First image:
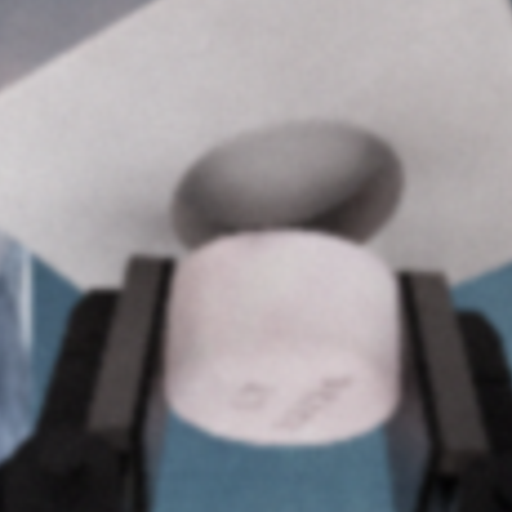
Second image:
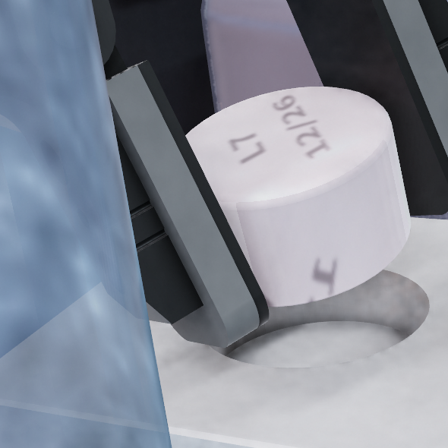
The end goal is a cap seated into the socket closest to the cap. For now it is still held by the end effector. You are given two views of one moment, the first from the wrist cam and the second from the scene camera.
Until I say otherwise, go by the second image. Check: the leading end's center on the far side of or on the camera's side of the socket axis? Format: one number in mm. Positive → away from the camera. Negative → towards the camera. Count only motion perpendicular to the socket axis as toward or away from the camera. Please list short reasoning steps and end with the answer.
The second image: leading end at [301, 241], socket at [314, 312]
The first image: leading end at [283, 292], socket at [287, 204]
Let g be the gap along the axis, d the offset away from the second image's camera, and s the offset to the right in the second image
s ≈ -0.6 mm
In the second image it looks 10.5 mm out along the axis: 0.9 g + 0.43 d = 10.5
In the first image it looks 12.1 mm out along the axis: 0.77 g - 0.46 d + 0.44 s = 12.1
Solving: g = 13.6 mm, d = -4.1 mm
Answer: -4.1
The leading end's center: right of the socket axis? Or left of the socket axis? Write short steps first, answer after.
Leading end at [301, 241], socket at [314, 312]
Gap along the axis ≈ 13.6 mm
Pushed straight in, it lands at [311, 324]
Its miss has a component of 4.2 px left
Scale that way ≈ 6.59 px/mm
Offset = 4.2 / 6.59 = 0.6 mm
Answer: Left
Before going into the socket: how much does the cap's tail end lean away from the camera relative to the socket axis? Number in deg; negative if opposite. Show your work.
Leading end at [301, 241]
10 mm back along its center line: [286, 182]
If it were straight, that would be at [293, 176]
The difference has a component of 4.0 px towards the camera
At about 2.39 px/mm, that's 4.0 / 2.39 = 1.7 mm
Its tail end leans asin(1.7 / 10) = 10° that way, so its leading end points away from the camera
Answer: -10
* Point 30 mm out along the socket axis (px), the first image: [325, 377]
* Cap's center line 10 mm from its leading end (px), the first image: [281, 354]
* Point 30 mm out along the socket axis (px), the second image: [292, 124]
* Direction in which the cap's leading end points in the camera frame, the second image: [0.23, 0.78, 0.58]
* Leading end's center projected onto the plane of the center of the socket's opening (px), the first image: [268, 220]
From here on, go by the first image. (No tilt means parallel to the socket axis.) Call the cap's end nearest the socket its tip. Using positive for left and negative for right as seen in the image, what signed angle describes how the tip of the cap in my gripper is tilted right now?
-11°
